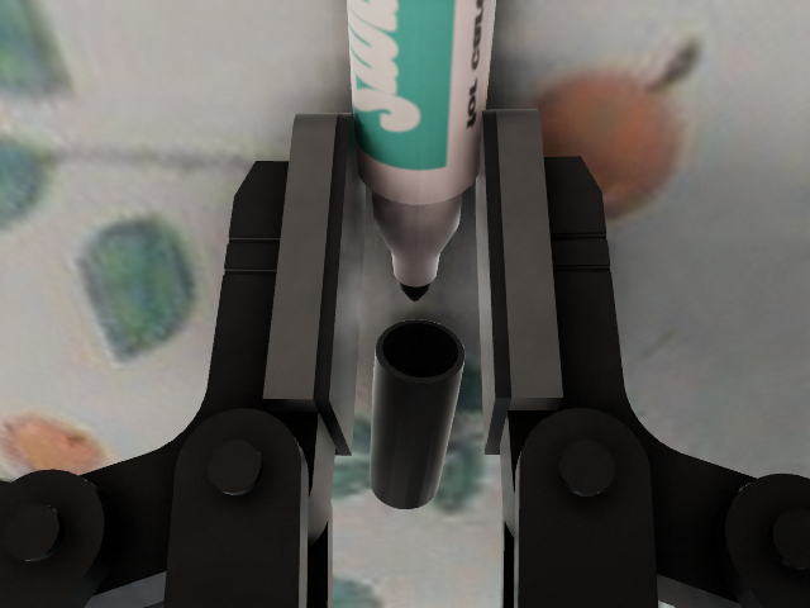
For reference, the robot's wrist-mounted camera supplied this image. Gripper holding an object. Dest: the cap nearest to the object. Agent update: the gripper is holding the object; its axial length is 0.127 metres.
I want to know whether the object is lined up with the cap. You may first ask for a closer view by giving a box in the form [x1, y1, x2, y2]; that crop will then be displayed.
[250, 150, 560, 460]
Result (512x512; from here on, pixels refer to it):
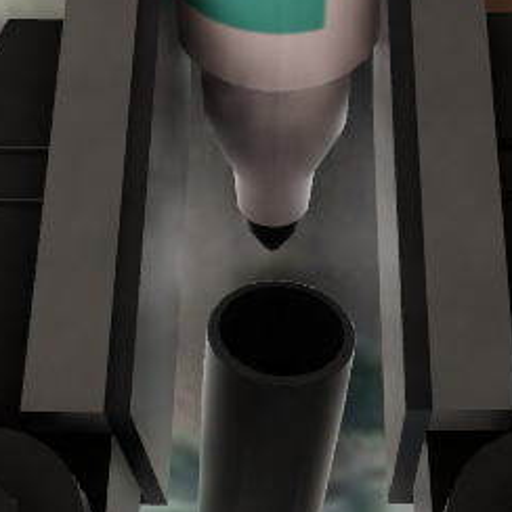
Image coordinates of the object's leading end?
[272, 244]
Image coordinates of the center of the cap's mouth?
[281, 329]
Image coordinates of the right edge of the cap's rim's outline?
[344, 337]
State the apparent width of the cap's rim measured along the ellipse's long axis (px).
125
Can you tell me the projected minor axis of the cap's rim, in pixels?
88
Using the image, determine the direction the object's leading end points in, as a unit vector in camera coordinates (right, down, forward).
[-0.01, 0.65, 0.76]
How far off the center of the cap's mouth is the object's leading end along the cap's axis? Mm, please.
14 mm
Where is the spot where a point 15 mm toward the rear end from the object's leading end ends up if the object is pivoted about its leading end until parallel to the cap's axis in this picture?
[286, 114]
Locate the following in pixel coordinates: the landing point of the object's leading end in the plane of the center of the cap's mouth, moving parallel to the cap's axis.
[260, 346]
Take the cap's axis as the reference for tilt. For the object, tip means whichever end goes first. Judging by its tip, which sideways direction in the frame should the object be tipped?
Left
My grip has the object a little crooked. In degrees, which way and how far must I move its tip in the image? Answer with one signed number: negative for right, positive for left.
3°
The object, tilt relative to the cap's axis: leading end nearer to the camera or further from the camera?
further
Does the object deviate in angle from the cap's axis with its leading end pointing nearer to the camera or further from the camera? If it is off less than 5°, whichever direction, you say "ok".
further
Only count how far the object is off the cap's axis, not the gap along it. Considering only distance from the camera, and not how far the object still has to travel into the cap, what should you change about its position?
Move it farther from the camera
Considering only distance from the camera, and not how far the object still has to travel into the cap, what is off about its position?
It is too close to the camera
